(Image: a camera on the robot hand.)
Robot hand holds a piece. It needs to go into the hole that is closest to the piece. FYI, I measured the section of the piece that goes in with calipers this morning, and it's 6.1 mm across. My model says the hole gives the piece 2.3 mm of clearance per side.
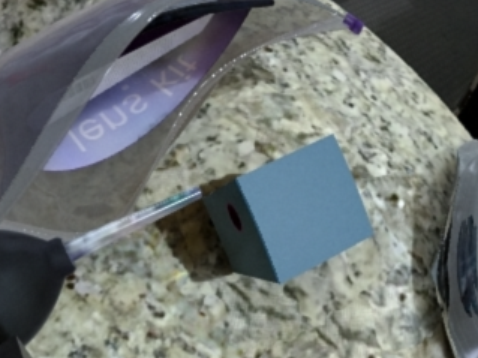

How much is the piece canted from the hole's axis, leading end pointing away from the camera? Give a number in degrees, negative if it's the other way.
1.1
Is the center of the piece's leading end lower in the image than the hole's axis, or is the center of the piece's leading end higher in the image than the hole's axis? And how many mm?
higher, 13.9 mm
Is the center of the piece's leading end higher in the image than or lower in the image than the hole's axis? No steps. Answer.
higher
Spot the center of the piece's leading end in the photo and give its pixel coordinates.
(201, 190)
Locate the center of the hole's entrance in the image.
(234, 217)
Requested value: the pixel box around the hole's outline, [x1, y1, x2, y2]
[227, 204, 241, 230]
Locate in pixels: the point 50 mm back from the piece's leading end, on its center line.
(81, 248)
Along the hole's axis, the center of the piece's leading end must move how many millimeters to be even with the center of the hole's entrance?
8.3 mm
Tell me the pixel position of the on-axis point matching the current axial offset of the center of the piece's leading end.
(216, 226)
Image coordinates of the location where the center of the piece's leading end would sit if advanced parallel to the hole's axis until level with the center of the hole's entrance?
(220, 182)
